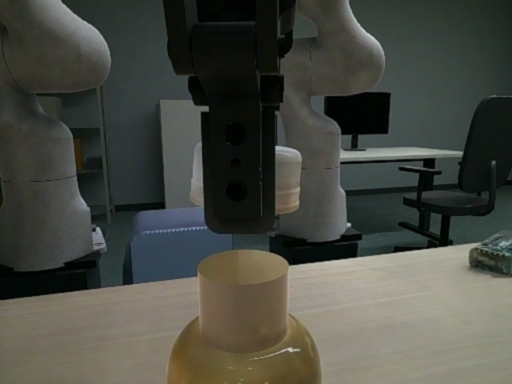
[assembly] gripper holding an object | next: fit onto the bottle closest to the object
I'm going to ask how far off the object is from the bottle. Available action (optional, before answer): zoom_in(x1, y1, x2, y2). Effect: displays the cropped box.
zoom_in(160, 140, 320, 300)
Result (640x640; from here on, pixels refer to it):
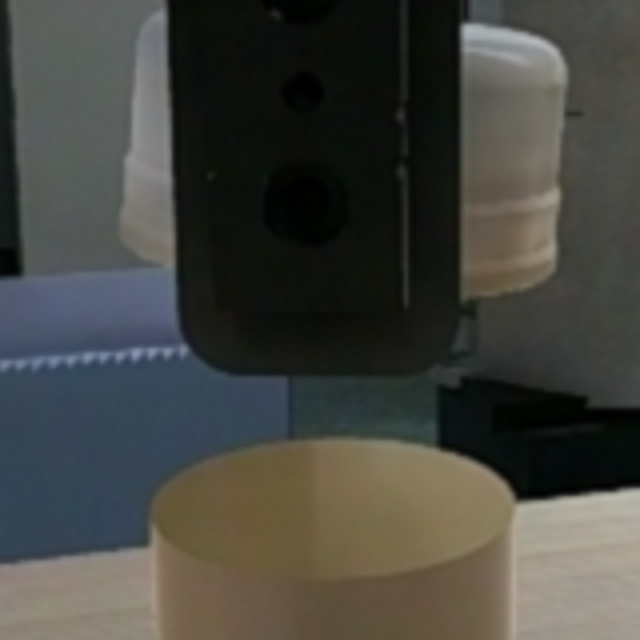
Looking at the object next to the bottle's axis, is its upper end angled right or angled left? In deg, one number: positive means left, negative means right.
-5
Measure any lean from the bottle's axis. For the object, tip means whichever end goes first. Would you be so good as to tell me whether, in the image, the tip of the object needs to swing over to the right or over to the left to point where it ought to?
It needs to swing 5° over to the right.
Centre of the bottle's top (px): (333, 500)
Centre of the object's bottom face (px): (338, 246)
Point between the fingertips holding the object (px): (349, 232)
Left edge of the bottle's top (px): (149, 503)
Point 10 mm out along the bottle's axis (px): (332, 401)
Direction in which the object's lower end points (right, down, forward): [-0.08, 0.98, 0.18]
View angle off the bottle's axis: 68°
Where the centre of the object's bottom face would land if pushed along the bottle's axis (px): (341, 493)
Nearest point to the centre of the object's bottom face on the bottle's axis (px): (330, 249)
